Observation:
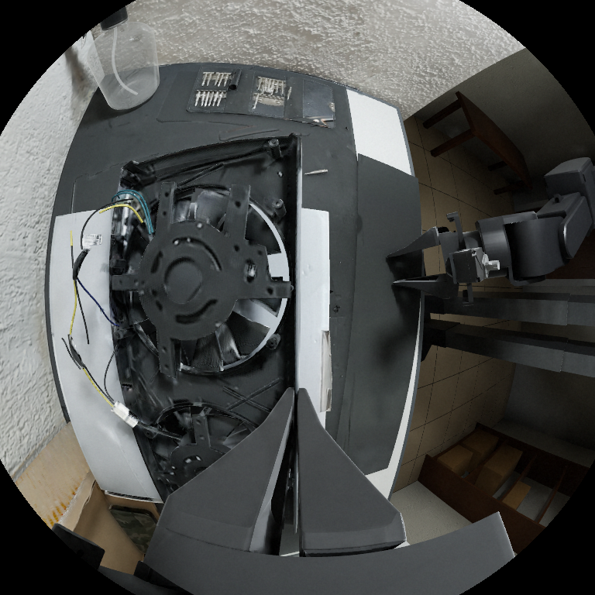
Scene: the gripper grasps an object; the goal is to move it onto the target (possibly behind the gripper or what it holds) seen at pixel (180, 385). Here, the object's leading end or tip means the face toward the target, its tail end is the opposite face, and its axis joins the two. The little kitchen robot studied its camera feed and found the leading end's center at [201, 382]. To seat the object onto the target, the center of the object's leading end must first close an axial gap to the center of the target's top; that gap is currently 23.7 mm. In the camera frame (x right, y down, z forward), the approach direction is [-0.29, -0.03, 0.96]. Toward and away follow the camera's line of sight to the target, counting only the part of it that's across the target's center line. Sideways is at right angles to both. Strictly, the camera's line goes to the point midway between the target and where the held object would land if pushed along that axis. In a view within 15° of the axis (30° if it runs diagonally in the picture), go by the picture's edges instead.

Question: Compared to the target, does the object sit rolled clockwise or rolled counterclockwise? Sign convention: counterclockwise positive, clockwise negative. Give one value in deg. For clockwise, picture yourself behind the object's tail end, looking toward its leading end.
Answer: 0

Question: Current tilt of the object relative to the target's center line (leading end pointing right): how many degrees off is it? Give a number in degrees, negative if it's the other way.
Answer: +17

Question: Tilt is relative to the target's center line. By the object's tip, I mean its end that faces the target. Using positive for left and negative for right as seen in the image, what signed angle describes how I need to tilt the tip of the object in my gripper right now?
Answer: 17°

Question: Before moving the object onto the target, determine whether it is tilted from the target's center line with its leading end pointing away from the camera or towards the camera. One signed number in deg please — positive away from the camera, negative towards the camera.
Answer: -11

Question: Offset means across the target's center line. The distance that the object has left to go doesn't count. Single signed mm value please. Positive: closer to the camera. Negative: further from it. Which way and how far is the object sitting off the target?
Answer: 17.7

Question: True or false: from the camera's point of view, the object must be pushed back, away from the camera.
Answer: True
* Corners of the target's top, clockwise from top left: [55, 214], [333, 211], [324, 486], [101, 491]
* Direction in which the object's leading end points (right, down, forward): [0.05, -0.06, 1.00]
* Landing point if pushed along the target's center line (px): [204, 368]
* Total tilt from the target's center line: 20°
